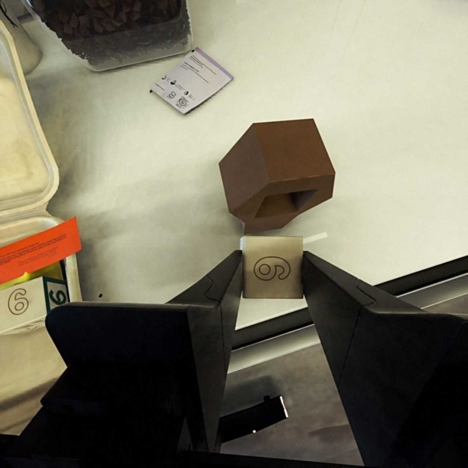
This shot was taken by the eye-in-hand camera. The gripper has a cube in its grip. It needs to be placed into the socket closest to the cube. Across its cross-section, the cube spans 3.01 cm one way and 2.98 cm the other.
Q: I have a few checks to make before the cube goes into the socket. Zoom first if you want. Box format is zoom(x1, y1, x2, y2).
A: zoom(180, 130, 390, 340)
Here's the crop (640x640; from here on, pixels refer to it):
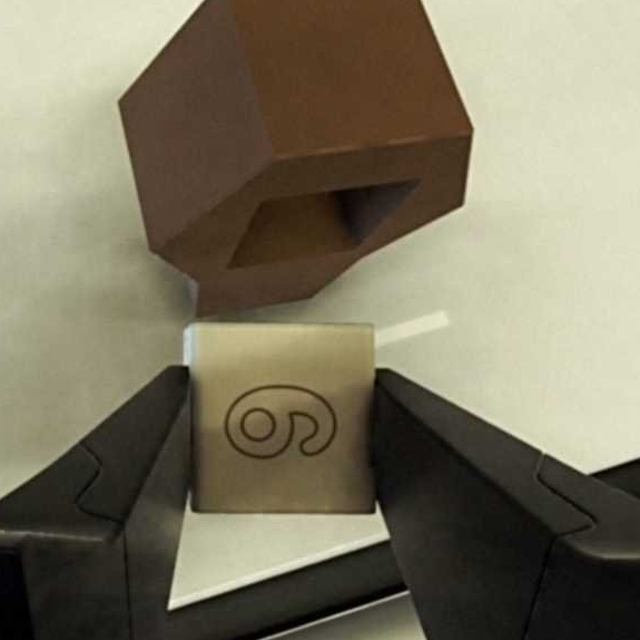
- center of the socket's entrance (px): (314,228)
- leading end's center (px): (267,327)
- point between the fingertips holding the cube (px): (263,394)
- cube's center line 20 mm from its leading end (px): (267,437)
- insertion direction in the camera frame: [-0.20, -0.94, 0.28]
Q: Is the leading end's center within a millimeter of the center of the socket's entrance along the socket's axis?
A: no
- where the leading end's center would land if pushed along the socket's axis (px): (241,227)
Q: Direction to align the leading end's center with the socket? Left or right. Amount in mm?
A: 14 mm right
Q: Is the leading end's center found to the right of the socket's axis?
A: no
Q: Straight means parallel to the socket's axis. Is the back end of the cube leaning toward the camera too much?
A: No
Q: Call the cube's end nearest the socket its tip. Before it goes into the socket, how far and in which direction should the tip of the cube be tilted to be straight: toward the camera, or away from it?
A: 9.3° away from the camera
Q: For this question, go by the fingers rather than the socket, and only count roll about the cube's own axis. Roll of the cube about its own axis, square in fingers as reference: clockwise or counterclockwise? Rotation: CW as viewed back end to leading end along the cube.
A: clockwise
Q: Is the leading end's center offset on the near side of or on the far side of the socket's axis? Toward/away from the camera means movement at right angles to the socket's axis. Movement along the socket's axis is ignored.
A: near side
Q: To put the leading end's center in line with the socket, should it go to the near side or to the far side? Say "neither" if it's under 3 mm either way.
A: far side
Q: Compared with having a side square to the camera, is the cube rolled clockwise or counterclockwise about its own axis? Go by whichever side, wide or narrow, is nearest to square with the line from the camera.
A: clockwise
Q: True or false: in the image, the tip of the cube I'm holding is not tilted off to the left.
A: True
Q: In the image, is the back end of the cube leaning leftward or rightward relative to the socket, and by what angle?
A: Leftward, 15.4°
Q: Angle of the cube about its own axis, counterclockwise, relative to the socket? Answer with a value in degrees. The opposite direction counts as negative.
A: 6.4
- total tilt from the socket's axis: 17.9°
